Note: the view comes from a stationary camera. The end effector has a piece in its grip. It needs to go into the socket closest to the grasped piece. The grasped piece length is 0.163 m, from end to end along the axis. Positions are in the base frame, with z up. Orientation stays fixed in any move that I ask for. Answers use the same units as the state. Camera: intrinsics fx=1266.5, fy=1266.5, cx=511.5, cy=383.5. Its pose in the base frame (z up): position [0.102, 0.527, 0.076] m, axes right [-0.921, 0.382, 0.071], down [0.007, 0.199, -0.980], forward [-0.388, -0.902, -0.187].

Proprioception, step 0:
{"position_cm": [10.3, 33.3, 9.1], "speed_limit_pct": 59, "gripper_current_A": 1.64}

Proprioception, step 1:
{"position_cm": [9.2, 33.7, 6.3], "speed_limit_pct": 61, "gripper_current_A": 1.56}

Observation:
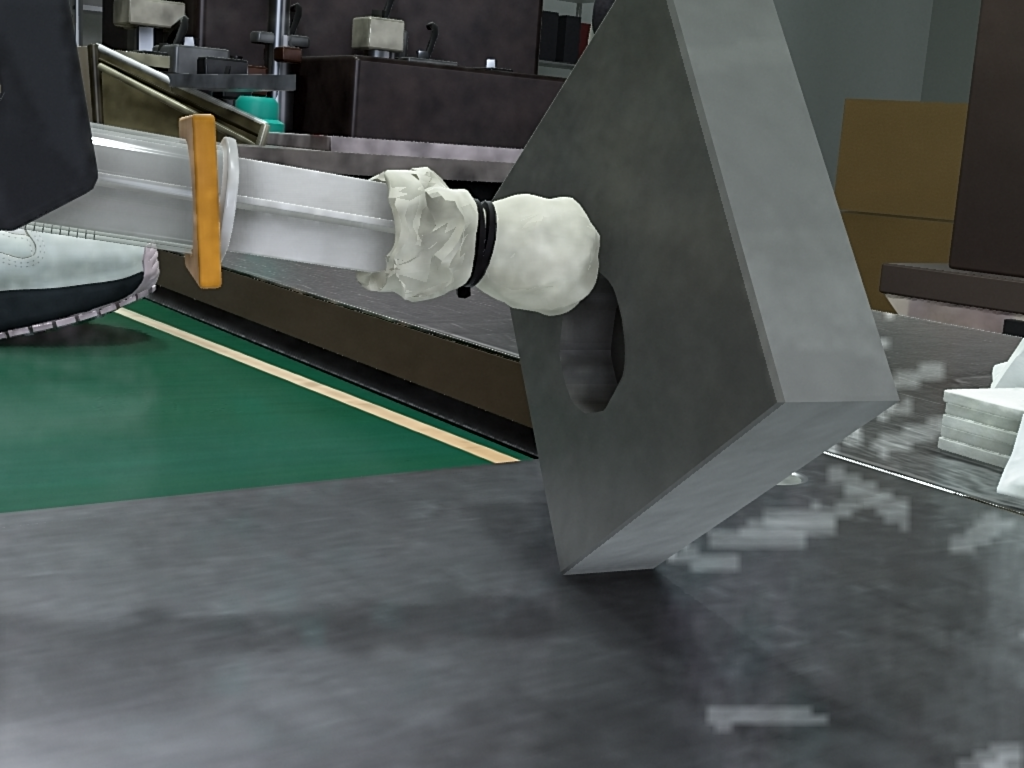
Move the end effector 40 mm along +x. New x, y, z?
[13.2, 33.7, 6.3]
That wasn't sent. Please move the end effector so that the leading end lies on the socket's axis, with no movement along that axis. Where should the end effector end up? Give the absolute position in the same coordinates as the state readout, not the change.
[9.2, 32.9, 4.8]
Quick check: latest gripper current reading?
1.56 A
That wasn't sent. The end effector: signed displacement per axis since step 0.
[-1.1, 0.4, -2.8]
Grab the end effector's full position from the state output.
[9.2, 33.7, 6.3]
